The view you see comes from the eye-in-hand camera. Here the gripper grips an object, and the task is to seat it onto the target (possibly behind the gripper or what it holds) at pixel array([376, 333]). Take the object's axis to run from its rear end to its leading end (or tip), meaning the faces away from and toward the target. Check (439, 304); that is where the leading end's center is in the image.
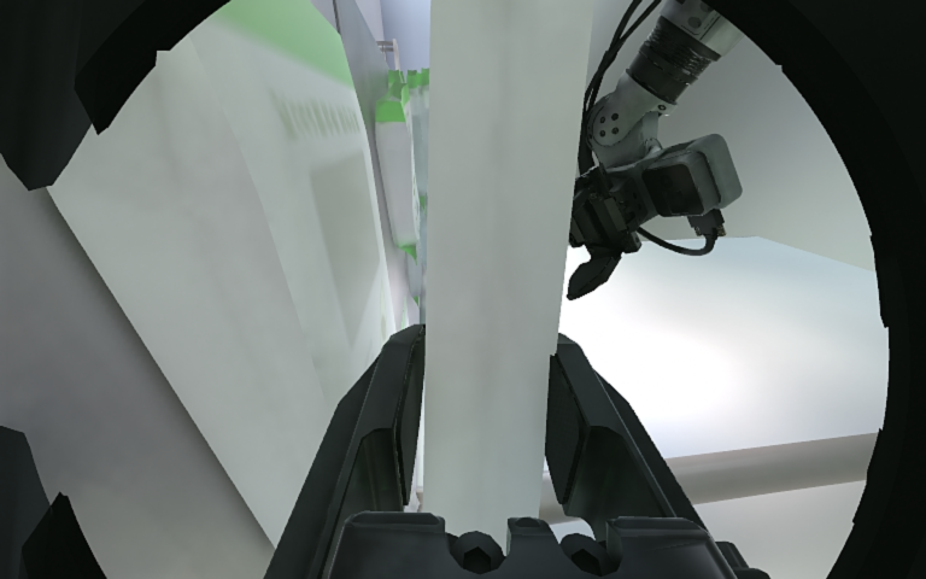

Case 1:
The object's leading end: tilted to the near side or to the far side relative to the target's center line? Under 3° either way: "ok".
Far side
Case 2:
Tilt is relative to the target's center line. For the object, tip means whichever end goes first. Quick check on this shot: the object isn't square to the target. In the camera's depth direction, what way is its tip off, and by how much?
Away from the camera, 4°
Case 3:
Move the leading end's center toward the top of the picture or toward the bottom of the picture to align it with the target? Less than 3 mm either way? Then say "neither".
Down
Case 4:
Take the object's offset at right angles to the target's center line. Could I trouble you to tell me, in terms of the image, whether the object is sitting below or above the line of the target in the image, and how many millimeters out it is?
Above, 11 mm
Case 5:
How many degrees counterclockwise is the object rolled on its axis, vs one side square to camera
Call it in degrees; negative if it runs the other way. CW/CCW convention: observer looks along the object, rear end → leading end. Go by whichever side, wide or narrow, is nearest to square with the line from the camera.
15
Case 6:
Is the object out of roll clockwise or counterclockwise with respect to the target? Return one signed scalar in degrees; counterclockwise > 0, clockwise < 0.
-16
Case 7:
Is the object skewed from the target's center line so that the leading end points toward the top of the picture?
Yes
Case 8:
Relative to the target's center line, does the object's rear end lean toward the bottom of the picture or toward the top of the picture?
Down
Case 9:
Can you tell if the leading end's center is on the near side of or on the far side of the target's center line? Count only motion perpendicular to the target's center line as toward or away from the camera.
Near side
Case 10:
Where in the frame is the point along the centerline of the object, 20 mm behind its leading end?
(482, 306)
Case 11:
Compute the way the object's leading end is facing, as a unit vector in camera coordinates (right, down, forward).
[-1.00, -0.04, -0.02]
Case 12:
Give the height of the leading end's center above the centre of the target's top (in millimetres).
32
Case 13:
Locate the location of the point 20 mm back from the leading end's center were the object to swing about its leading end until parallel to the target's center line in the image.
(482, 301)
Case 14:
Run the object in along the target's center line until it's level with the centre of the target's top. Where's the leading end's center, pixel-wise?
(368, 309)
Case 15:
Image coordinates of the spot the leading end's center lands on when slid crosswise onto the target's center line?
(440, 328)
